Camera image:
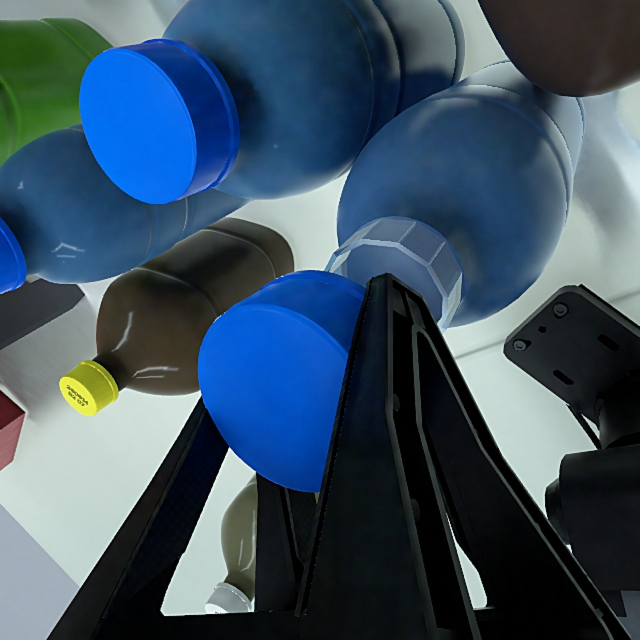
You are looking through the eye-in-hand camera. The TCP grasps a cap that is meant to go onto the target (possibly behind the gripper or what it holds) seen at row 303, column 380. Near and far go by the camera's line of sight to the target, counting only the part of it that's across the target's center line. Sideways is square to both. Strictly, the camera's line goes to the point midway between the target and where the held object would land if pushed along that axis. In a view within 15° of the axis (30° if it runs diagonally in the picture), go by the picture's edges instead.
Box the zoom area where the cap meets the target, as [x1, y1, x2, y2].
[170, 150, 550, 530]
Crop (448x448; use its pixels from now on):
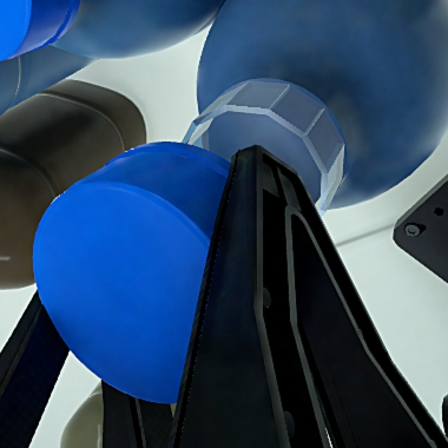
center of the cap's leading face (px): (181, 252)
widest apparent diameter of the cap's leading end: 230 px
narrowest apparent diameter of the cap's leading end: 180 px
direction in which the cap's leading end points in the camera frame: [0.48, -0.34, 0.81]
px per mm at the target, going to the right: 4.5
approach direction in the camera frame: [0.44, -0.48, 0.76]
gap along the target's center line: 30 mm
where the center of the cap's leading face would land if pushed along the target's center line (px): (237, 180)
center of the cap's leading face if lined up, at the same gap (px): (193, 252)
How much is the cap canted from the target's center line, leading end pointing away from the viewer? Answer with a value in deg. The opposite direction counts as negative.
+6
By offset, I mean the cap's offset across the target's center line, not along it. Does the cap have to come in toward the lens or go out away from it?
in
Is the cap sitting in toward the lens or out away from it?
out
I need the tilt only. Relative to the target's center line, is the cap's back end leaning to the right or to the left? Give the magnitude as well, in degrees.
left, 7°
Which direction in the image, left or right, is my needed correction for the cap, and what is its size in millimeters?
Right, 2 mm
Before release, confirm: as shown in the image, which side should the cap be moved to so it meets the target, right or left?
Right
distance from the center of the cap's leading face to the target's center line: 3 mm
